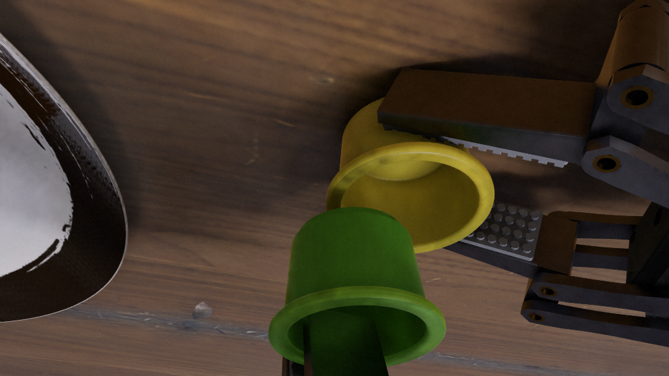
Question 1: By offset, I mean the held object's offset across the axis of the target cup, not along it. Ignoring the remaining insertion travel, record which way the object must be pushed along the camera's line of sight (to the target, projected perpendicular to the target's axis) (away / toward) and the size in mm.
Toward, 6.4 mm
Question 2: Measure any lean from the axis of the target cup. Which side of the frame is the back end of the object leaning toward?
Right
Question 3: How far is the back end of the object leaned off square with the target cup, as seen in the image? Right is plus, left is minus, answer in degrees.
2°
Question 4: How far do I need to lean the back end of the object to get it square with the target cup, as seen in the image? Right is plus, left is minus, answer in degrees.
-2°
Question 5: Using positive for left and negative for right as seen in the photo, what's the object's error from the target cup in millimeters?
+19.8 mm
